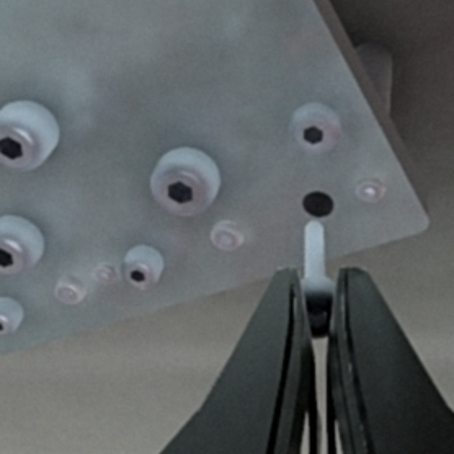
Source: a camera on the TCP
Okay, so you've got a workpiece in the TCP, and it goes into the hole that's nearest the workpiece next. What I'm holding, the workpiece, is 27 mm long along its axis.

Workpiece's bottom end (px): (314, 227)
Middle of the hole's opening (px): (318, 204)
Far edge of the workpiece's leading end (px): (312, 235)
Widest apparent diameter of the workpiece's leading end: 19 px
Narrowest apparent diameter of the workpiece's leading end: 17 px
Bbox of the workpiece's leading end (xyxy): [304, 219, 323, 236]
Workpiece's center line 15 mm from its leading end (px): (314, 271)
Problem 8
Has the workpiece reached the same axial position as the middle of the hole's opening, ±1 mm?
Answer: No
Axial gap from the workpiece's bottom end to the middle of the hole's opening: 10 mm
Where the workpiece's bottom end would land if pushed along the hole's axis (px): (320, 193)
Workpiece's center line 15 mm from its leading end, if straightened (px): (302, 289)
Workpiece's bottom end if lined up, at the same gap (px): (311, 239)
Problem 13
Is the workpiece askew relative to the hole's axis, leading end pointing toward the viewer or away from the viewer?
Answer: Away
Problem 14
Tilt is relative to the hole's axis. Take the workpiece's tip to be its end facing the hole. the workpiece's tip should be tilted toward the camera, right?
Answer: yes
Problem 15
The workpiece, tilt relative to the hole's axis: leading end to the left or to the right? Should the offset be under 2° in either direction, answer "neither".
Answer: Left
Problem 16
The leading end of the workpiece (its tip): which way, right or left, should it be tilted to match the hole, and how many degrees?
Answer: Right, 6°
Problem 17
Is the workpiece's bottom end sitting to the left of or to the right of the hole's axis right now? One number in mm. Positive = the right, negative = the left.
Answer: 0
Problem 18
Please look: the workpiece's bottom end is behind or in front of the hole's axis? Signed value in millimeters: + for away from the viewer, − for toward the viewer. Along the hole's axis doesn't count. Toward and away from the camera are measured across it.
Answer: -3
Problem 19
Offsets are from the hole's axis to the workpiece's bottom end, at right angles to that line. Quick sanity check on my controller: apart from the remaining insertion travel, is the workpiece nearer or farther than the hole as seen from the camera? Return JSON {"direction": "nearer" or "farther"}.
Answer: {"direction": "nearer"}
